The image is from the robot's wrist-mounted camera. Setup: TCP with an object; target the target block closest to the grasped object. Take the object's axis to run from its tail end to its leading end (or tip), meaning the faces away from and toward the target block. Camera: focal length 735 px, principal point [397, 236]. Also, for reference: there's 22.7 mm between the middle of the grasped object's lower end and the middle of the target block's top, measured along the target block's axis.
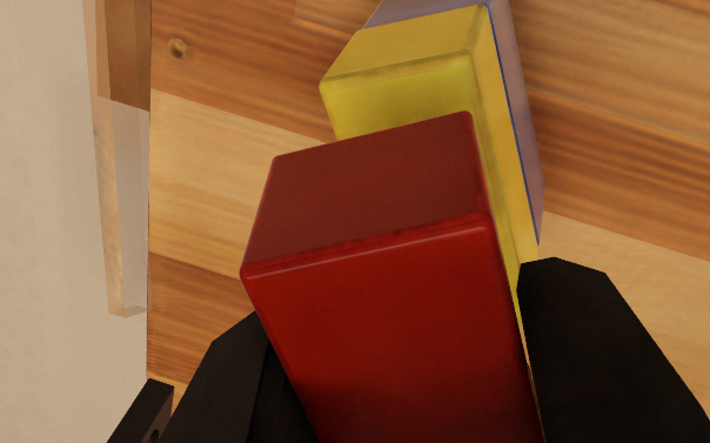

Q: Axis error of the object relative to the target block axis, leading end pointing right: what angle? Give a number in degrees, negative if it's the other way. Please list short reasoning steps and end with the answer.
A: Leading end at [419, 289]
20 mm back along its center line: [422, 377]
If it were straight, that would be at [394, 376]
The difference has a component of 27.3 px right
At about 7.02 px/mm, that's 27.3 / 7.02 = 3.9 mm
Its tail end leans asin(3.9 / 20) = 11° that way, so its leading end points left
Answer: -11

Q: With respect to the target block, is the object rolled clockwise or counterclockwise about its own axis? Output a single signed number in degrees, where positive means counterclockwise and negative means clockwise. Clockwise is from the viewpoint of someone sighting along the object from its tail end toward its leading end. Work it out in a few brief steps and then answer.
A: Across its leading end, its midline runs from [333, 307] to [508, 271]
Matched to the target block, that would run from [333, 308] to [507, 270]
So it's rolled about 1° clockwise
Answer: -1

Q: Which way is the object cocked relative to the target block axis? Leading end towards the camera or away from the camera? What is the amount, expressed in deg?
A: away, 3°

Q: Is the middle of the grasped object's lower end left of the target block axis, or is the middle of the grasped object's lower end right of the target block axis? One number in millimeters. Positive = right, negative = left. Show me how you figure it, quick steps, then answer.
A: Leading end at [419, 289], target block at [432, 215]
Gap along the axis ≈ 22.7 mm
Pushed straight on, it lands at [440, 215]
Its miss has a component of 7.9 px right
Scale that way ≈ 5.27 px/mm
Offset = 7.9 / 5.27 = 1.5 mm
Answer: 1.5

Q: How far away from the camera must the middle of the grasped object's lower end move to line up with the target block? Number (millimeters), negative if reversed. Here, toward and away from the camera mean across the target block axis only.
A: 0.5

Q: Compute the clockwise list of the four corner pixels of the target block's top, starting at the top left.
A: [313, 83], [470, 52], [534, 329], [403, 338]

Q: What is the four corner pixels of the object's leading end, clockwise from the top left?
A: [270, 153], [470, 105], [536, 397], [381, 425]

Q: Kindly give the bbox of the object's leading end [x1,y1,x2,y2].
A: [270, 105, 536, 425]

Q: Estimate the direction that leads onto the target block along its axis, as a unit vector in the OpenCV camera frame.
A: [0.20, -0.56, 0.80]

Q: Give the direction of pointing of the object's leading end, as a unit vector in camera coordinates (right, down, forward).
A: [0.00, -0.56, 0.83]

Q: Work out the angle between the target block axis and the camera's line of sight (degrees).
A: 34°

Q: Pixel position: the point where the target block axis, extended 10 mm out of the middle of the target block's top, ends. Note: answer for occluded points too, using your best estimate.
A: [423, 245]
